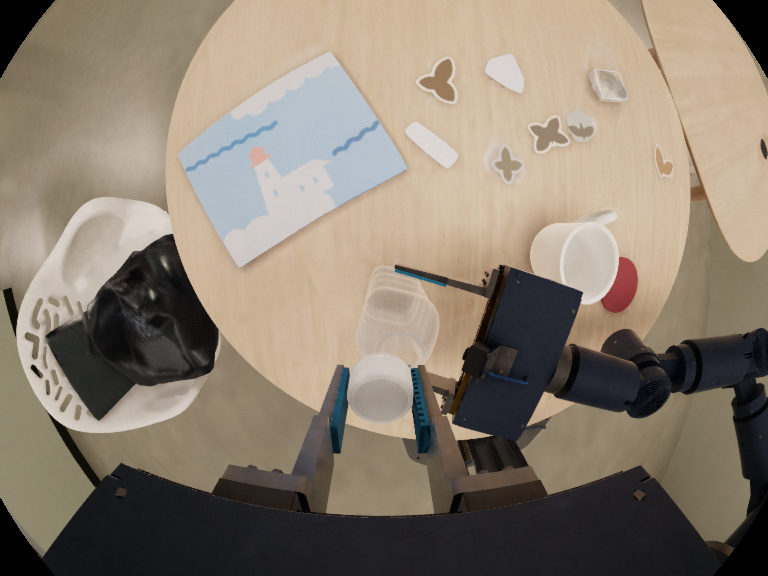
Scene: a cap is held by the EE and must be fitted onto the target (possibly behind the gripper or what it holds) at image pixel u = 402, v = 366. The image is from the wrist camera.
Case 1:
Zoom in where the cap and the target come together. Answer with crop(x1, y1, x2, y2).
crop(320, 290, 490, 460)
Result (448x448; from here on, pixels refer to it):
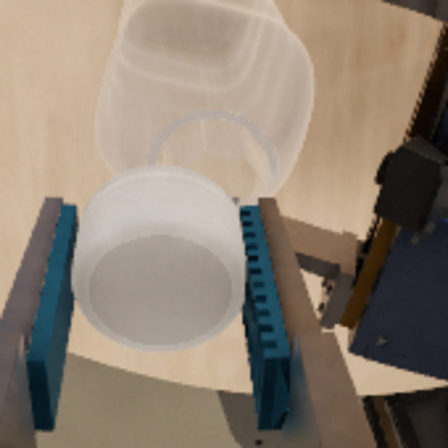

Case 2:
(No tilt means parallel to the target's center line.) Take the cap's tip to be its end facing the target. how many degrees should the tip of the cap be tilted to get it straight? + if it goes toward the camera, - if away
-4°

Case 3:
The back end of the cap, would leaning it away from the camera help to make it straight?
No

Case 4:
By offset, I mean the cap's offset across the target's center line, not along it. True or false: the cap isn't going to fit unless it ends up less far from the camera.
False

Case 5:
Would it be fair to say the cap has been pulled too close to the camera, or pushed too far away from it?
pulled

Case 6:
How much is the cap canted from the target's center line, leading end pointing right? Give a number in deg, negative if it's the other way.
0
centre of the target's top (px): (217, 200)
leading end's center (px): (160, 228)
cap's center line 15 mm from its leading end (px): (160, 271)
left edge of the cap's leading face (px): (83, 231)
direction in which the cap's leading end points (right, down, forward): [-0.01, -0.29, 0.96]
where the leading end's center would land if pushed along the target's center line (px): (160, 183)
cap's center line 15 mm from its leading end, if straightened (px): (159, 266)
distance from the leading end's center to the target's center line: 13.7 mm
